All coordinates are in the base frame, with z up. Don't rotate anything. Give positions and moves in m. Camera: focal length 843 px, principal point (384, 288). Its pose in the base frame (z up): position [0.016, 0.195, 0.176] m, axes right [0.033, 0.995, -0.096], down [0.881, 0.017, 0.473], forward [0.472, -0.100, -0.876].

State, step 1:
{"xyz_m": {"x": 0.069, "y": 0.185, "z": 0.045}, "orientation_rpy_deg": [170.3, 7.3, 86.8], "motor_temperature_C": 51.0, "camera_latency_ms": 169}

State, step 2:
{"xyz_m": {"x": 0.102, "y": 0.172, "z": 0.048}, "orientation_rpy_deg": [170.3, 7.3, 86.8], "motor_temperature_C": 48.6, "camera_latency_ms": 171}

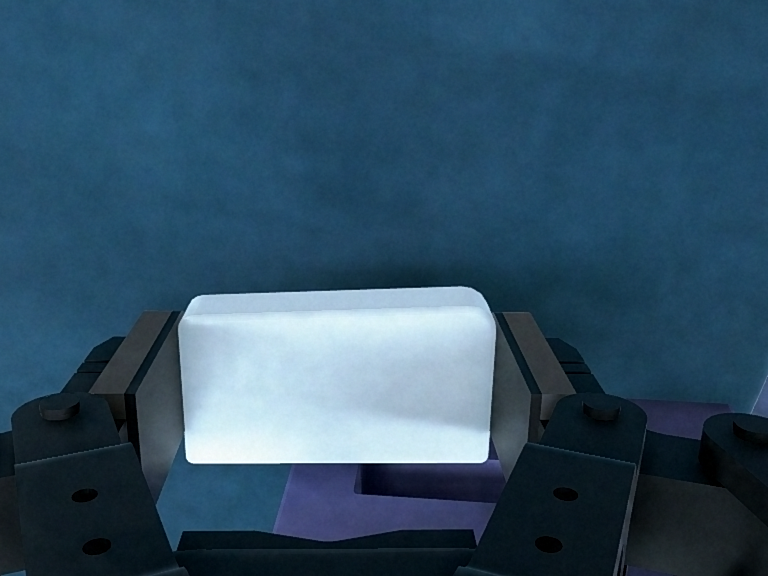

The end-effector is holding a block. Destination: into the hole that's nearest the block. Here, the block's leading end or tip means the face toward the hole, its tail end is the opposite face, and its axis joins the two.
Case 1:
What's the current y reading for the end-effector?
0.172 m

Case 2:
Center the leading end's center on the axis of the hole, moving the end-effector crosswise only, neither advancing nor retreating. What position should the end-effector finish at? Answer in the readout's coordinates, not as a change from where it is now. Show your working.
Now at {"x": 0.102, "y": 0.172, "z": 0.048}
Move by {"x": 0.001, "y": 0.031, "z": -0.004}
x: 0.102 + 0.001 = 0.103
y: 0.172 + 0.031 = 0.203
z: 0.048 - 0.004 = 0.044
Answer: {"x": 0.103, "y": 0.203, "z": 0.044}

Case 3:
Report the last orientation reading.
[170.3, 7.3, 86.8]
